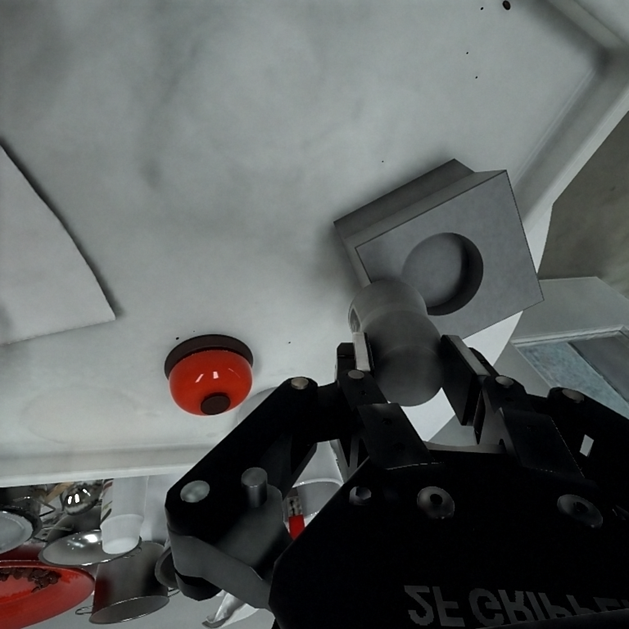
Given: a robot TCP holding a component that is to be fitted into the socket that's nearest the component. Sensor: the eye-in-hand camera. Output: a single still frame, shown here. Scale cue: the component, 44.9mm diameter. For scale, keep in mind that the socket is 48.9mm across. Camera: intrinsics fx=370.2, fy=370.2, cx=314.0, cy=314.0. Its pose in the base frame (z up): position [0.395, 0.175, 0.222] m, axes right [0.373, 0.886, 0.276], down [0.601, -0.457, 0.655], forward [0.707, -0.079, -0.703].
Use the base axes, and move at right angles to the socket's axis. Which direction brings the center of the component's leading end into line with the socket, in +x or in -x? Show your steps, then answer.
Move right ≈ 32.3 mm, along [0.41, 0.89, 0.20]
Move down in the image ≈ -22.7 mm, along [0.80, -0.46, 0.40]
x: 32.3 × 0.41 + -22.7 × 0.8 = -4.9 mm
Answer: -x

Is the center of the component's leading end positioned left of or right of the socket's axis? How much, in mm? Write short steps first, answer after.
Leading end at (387, 317), socket at (442, 275)
Gap along the axis ≈ 4.7 mm
Pushed straight in, it lands at (384, 314)
Its miss has a component of 54.0 px left
Scale that way ≈ 1.67 px/mm
Offset = 54.0 / 1.67 = 32.3 mm
Answer: Left, 32.3 mm

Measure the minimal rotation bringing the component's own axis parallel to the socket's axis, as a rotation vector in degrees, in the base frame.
[-7, 2, -3]

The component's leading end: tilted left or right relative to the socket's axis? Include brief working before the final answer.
Leading end at (387, 317)
50 mm back along its center line: (401, 357)
If it were straight, that would be at (416, 353)
The difference has a component of 14.1 px left
At about 2.17 px/mm, that's 14.1 / 2.17 = 6.5 mm
Its rear end leans asin(6.5 / 50) = 7° that way, so its leading end points right
Answer: Right

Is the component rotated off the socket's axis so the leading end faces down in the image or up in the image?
Up

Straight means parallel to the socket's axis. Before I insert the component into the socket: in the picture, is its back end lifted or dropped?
Dropped

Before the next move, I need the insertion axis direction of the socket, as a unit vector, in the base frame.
[0.45, 0.00, -0.90]

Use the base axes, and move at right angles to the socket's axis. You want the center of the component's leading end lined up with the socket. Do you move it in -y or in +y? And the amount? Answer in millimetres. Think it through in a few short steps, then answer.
Move right ≈ 32.3 mm, along [0.41, 0.89, 0.20]
Move down in the image ≈ -22.7 mm, along [0.80, -0.46, 0.40]
y: 32.3 × 0.89 + -22.7 × -0.46 = 39.2 mm
Answer: +y, 39.2 mm

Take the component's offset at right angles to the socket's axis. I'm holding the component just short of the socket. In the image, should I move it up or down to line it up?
up

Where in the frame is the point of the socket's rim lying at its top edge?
(447, 232)

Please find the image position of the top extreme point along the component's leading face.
(389, 279)

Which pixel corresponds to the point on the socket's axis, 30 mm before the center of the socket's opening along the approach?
(466, 288)
